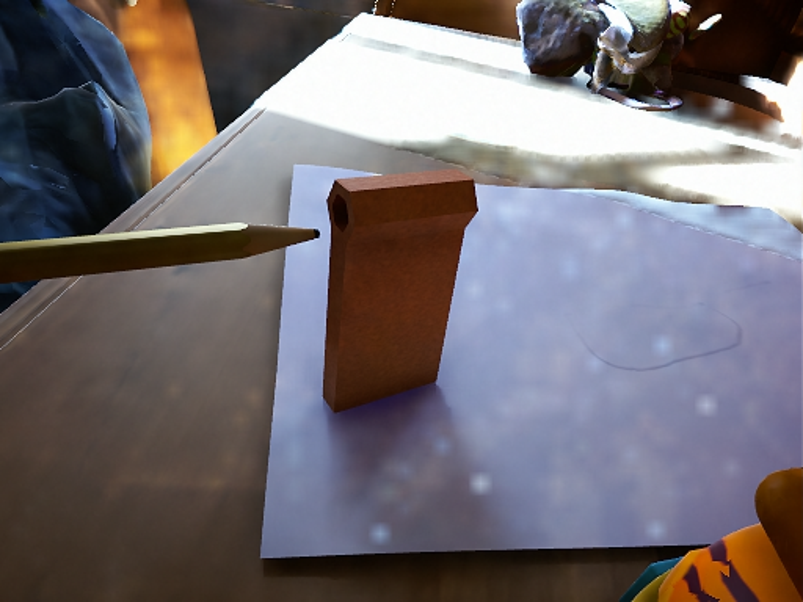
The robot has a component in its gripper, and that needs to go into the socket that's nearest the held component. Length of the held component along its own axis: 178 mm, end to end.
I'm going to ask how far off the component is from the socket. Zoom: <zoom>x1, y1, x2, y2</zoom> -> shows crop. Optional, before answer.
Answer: <zoom>220, 100, 420, 300</zoom>
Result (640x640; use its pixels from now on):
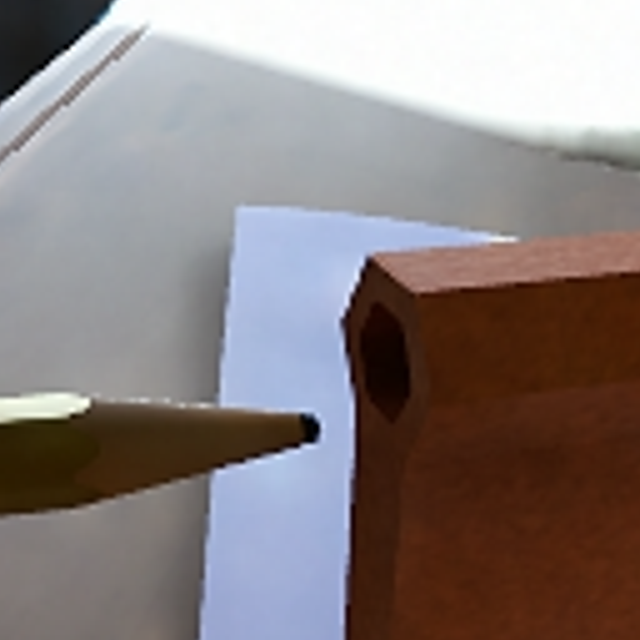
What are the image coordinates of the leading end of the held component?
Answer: [321, 427]
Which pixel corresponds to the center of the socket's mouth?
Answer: [384, 362]
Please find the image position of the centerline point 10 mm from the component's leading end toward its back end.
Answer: [177, 441]
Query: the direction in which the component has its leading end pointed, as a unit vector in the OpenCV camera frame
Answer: [0.93, -0.13, 0.34]
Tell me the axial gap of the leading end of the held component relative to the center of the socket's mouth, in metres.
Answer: 0.0050
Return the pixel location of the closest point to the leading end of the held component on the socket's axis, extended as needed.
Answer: [319, 370]
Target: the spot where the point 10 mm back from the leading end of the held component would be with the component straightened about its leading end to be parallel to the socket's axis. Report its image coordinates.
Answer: [184, 445]
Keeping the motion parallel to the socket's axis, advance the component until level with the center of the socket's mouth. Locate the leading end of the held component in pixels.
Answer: [386, 419]
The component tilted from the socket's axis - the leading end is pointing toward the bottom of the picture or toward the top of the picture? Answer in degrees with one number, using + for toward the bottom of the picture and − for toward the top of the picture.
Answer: 1.8
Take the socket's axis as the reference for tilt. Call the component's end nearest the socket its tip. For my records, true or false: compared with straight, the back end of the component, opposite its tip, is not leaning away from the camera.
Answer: False
